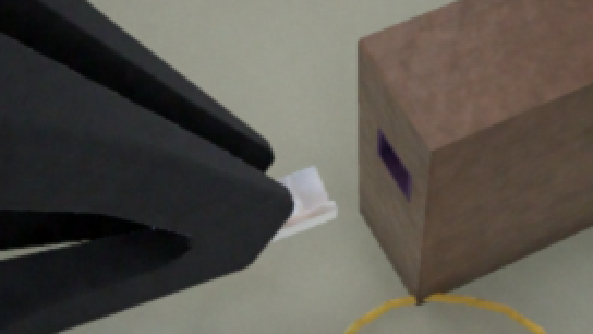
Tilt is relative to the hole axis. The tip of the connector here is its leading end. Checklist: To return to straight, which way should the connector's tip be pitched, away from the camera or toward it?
The tip should be pitched 6° away from the camera.
